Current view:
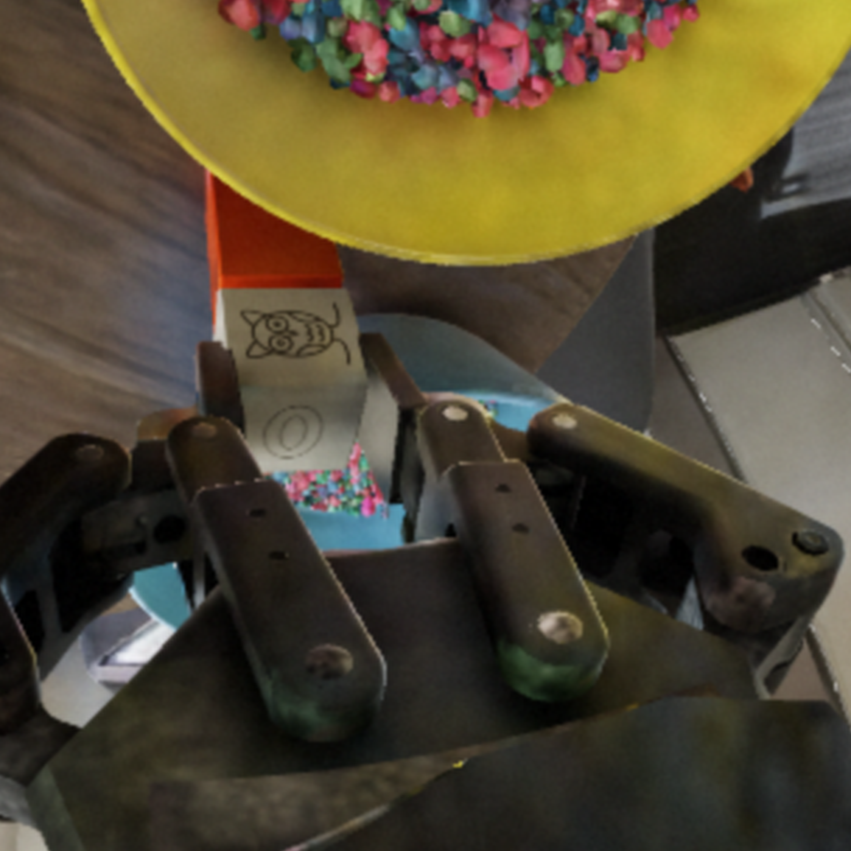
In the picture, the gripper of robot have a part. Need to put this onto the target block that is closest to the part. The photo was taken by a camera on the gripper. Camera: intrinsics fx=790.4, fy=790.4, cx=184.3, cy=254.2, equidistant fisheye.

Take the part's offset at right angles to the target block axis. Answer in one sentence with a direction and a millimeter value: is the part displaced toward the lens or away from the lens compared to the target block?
It is displaced 1.7 mm away from the lens.

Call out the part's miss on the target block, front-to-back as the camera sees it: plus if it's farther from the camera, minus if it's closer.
+1.7 mm

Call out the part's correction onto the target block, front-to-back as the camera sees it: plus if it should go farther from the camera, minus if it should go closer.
-1.7 mm
